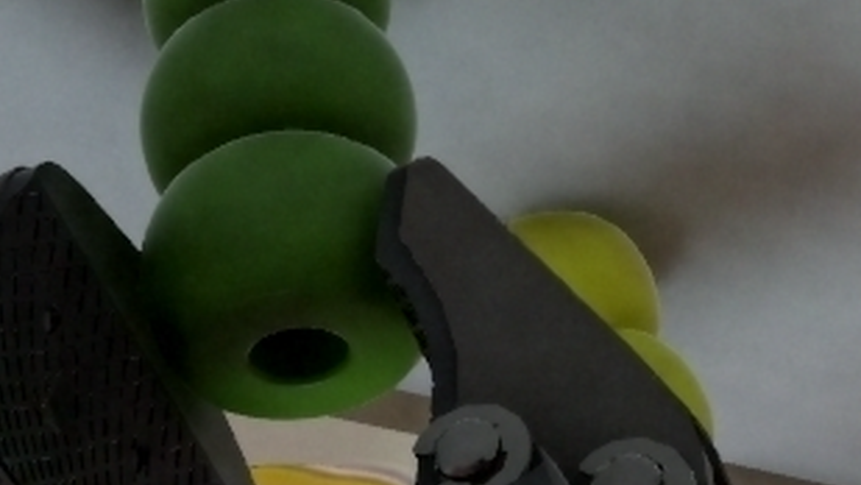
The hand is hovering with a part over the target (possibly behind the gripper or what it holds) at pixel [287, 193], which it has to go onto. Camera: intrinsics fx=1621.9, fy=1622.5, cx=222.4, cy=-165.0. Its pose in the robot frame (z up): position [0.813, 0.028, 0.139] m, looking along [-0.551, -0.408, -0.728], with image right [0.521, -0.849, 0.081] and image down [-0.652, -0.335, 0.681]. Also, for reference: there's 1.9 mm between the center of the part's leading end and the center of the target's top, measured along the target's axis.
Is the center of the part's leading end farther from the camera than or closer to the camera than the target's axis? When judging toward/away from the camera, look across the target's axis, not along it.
Closer
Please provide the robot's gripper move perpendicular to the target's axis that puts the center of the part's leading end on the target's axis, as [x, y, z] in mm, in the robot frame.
[-1.3, -1.6, 0.0]
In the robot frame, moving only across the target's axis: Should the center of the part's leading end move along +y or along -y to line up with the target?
-y
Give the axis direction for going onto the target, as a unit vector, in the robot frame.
[0.00, 0.00, -1.00]
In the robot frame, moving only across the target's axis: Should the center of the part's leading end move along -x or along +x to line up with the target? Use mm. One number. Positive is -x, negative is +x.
1.3
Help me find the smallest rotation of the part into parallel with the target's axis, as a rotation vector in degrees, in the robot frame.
[2, -1, 0]
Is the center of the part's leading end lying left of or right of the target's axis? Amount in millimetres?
Left, 0.5 mm
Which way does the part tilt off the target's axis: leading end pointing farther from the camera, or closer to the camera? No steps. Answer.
Farther
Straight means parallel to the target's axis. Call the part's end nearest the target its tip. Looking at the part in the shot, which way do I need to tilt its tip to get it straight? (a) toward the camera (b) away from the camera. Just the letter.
a
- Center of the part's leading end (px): (283, 198)
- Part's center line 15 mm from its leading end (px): (295, 324)
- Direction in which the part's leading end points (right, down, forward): [-0.05, -0.66, 0.75]
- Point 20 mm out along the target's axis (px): (310, 364)
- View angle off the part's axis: 54°
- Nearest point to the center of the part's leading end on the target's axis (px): (289, 208)
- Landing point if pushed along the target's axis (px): (281, 183)
